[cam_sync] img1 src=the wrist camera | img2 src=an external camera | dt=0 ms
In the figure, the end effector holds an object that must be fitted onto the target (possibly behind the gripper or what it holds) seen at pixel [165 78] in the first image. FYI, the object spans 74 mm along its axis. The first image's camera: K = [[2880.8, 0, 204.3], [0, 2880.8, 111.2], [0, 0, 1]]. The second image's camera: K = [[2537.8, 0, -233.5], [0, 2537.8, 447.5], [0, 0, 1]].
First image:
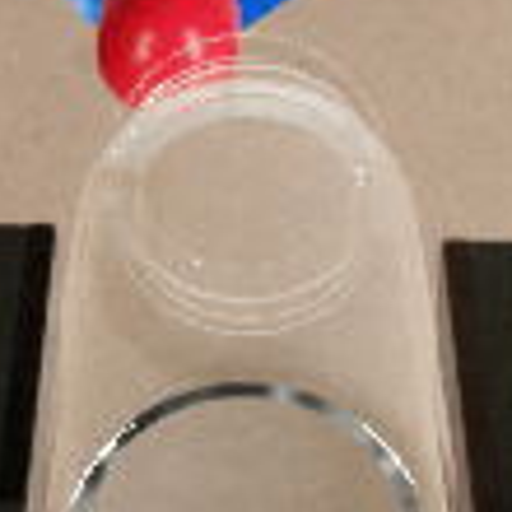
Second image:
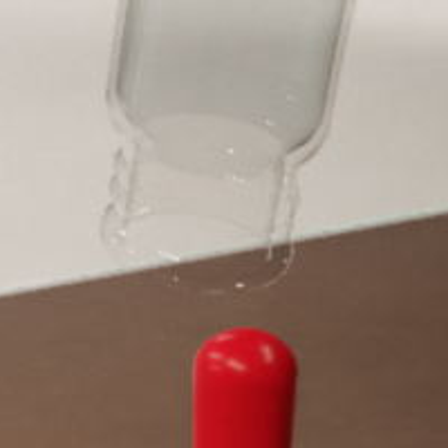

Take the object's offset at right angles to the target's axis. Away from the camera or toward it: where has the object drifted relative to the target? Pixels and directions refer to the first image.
Away from it
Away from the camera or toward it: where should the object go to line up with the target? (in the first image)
Toward it
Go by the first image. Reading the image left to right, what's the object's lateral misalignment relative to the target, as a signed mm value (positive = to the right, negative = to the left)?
+7 mm
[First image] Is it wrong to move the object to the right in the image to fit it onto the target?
Yes
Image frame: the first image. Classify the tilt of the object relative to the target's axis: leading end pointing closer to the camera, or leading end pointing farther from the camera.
Farther
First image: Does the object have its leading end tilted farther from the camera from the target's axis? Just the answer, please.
Yes
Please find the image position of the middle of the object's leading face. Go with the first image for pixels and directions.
(246, 163)
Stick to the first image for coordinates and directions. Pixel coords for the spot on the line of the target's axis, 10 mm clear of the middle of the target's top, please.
(162, 138)
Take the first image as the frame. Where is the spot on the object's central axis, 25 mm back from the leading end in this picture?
(246, 272)
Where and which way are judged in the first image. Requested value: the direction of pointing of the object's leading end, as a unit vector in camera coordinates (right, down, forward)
[0.01, -0.31, 0.95]
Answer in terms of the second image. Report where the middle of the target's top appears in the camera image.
(246, 331)
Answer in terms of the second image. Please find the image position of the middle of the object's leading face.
(193, 250)
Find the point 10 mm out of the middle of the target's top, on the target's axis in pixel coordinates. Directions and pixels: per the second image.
(249, 254)
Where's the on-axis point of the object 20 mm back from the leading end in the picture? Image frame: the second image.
(219, 99)
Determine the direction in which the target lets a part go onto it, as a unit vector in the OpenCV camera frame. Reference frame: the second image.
[0.03, 0.94, 0.35]
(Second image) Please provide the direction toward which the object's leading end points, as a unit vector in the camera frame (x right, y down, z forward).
[-0.07, 0.85, 0.53]
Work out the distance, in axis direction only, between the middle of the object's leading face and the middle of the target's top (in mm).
11
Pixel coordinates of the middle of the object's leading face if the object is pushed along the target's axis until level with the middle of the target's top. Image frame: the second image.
(191, 337)
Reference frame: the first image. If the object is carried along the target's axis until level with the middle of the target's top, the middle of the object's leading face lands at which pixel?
(246, 97)
